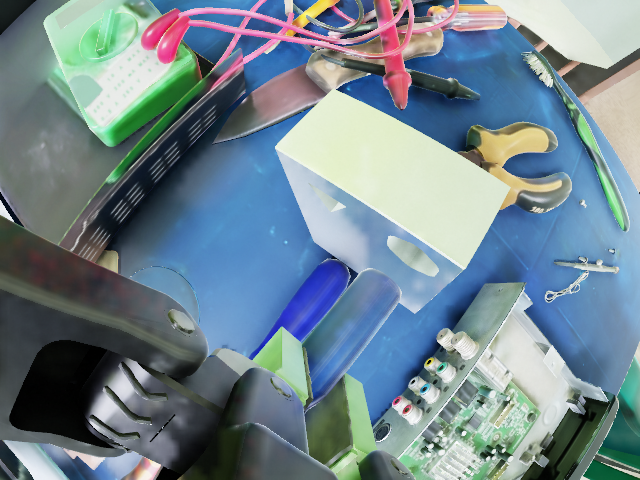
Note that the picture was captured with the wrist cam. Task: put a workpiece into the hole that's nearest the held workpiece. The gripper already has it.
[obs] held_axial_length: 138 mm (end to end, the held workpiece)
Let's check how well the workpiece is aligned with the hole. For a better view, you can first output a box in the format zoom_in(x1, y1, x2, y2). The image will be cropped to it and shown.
zoom_in(270, 150, 510, 390)
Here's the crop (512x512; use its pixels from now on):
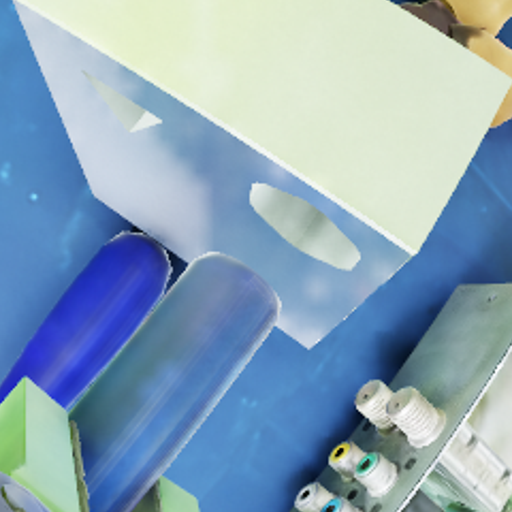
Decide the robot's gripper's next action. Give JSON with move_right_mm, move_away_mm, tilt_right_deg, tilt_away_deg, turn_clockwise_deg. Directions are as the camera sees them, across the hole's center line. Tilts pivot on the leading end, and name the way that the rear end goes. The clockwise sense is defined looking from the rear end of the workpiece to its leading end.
{"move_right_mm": 2.5, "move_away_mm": -4.7, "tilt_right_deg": 0, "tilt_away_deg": 8, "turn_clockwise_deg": 0}
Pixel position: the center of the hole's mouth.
(303,227)
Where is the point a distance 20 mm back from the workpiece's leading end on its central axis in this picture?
(163,385)
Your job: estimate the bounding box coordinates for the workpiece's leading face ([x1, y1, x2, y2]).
[207, 246, 285, 309]
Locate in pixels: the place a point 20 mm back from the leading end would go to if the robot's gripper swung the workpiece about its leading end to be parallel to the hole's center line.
(163,388)
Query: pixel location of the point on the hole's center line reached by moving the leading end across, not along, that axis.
(264,282)
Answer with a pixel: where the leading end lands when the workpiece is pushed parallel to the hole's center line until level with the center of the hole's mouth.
(283,226)
